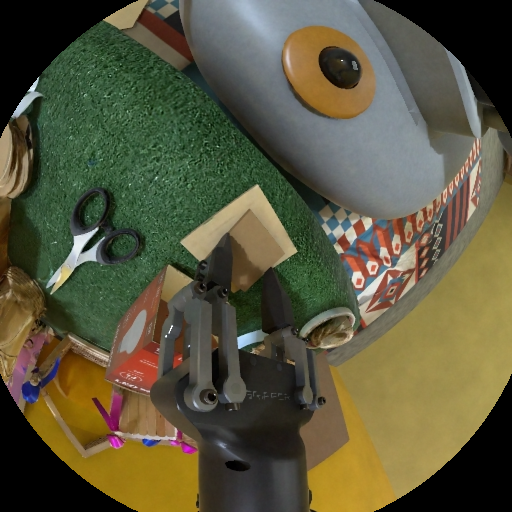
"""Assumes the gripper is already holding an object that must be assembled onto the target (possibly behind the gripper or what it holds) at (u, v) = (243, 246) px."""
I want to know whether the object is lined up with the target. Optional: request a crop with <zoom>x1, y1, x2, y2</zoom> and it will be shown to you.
<zoom>160, 170, 350, 360</zoom>
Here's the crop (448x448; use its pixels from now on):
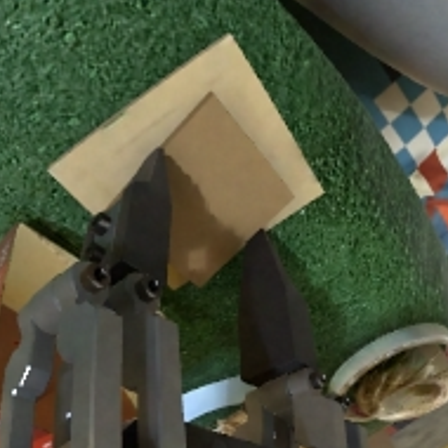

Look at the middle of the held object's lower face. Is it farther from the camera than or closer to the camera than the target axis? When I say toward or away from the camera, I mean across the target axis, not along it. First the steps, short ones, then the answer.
Leading end at (203, 196), target at (197, 181)
Gap along the axis ≈ 1.7 mm
Pushed straight on, it lands at (202, 194)
Its miss has a component of 13.8 px farther from the camera
Scale that way ≈ 2.41 px/mm
Offset = 13.8 / 2.41 = 5.7 mm
So: farther

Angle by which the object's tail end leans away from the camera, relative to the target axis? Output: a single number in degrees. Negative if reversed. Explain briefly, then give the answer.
Leading end at (203, 196)
10 mm back along its center line: (208, 212)
If it were straight, that would be at (208, 212)
The difference has a component of 0.7 px closer to the camera
At about 2.44 px/mm, that's 0.7 / 2.44 = 0.3 mm
Its tail end leans asin(0.3 / 10) = 2° that way, so its leading end points farther from the camera
So: -2

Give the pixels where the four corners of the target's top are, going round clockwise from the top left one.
(45, 170), (230, 33), (329, 191), (174, 291)

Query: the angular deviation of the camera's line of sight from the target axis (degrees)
32°

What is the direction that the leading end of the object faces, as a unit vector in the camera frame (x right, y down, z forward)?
[-0.23, -0.51, 0.83]

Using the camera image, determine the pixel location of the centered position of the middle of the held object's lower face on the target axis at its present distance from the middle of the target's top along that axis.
(198, 183)

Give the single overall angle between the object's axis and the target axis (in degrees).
2°
